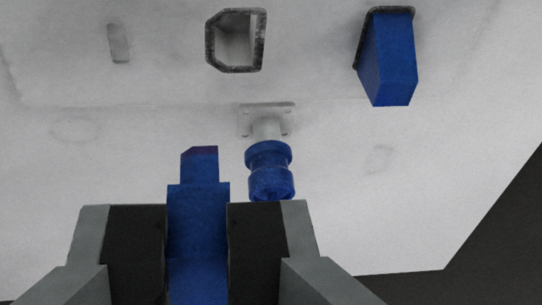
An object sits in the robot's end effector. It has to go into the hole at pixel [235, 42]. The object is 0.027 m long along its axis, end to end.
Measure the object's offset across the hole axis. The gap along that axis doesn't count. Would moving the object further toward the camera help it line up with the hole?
Yes
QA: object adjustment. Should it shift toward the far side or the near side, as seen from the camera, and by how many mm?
Near side, 8 mm
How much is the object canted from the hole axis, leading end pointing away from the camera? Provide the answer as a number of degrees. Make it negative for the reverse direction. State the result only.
7
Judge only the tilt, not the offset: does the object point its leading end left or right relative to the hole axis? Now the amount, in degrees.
0 degrees
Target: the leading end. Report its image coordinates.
(200, 171)
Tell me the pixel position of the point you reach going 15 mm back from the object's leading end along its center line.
(201, 229)
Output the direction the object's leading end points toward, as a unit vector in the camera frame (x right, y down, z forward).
[-0.11, -0.72, 0.69]
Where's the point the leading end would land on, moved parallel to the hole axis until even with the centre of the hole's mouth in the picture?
(196, 64)
